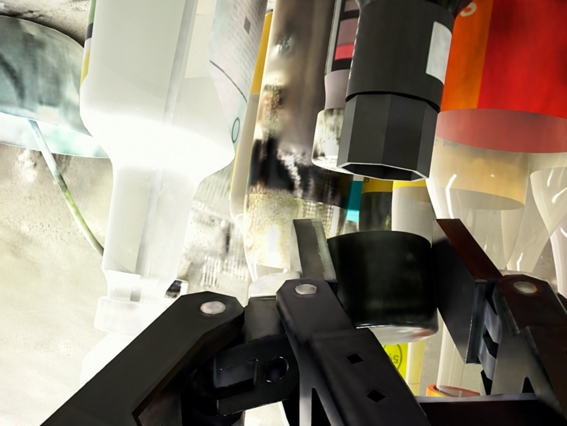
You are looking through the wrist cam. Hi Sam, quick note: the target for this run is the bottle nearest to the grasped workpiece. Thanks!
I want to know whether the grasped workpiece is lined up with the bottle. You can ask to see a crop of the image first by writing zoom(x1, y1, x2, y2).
zoom(250, 20, 530, 300)
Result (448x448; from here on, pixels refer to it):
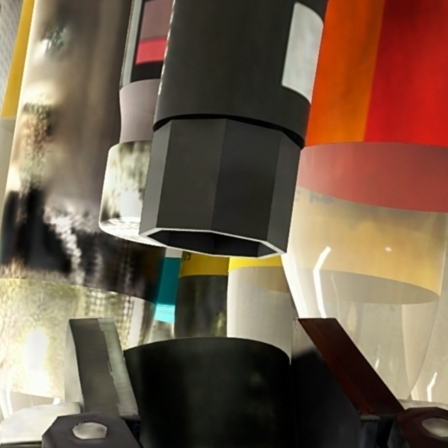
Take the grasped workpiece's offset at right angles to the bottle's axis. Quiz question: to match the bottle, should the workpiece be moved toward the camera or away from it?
Away from it
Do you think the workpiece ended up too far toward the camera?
Yes
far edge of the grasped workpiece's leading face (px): (193, 392)
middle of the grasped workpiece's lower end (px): (192, 366)
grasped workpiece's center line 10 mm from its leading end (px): (197, 422)
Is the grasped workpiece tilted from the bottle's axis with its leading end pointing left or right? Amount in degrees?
left, 12 deg
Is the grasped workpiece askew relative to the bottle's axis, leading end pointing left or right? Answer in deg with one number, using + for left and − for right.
+12
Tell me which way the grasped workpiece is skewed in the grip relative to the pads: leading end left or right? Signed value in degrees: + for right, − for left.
-1
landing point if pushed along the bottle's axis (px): (212, 226)
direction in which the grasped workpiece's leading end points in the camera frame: [-0.03, -0.94, 0.34]
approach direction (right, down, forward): [0.15, -0.98, 0.08]
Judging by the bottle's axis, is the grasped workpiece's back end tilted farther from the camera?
no
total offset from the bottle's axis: 18 mm
